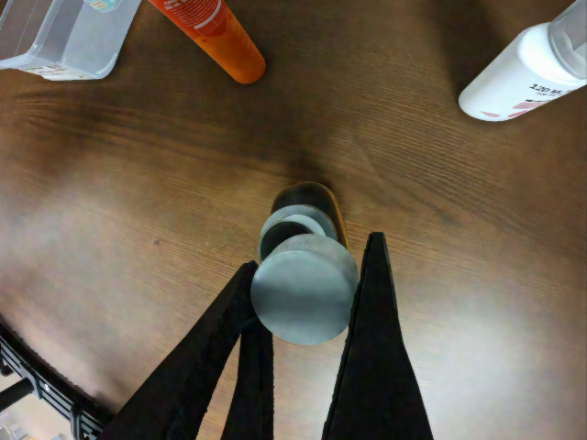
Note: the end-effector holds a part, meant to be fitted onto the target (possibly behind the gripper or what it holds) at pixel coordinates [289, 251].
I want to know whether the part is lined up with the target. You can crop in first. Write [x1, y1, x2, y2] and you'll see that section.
[180, 150, 410, 380]
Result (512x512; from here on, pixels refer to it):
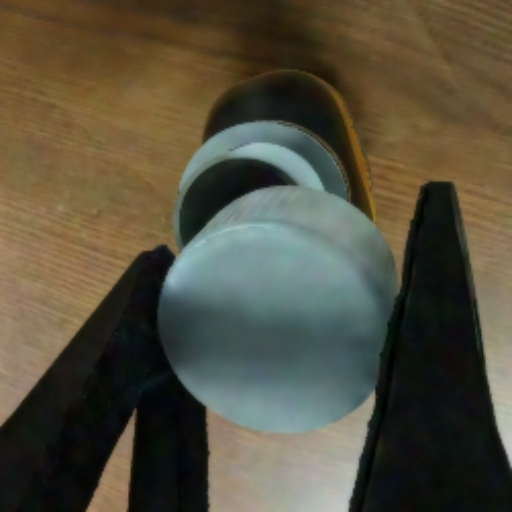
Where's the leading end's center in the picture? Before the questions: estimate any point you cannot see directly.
(293, 286)
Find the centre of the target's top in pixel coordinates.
(244, 225)
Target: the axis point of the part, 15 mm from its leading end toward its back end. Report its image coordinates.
(271, 332)
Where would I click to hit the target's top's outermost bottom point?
(244, 297)
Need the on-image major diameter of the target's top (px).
149 px
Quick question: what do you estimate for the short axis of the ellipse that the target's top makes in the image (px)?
141 px
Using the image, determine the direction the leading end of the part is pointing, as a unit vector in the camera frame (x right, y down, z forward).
[0.24, -0.19, 0.95]
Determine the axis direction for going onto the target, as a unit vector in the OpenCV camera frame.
[0.18, -0.08, 0.98]
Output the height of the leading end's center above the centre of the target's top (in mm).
4.3 mm
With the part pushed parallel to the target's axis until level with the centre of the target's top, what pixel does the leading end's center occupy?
(297, 278)
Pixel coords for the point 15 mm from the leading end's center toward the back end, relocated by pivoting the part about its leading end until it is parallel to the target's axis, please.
(278, 319)
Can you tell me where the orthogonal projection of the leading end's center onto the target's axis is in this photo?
(238, 231)
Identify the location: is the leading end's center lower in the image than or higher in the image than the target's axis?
lower
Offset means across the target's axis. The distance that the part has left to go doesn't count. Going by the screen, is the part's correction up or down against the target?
The correction is up on the screen.
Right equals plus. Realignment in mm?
-8.0 mm
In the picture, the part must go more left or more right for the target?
More left
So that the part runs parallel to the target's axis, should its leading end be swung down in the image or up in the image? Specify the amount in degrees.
down, 7°
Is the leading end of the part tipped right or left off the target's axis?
right
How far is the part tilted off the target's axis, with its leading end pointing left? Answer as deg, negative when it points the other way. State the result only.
-3
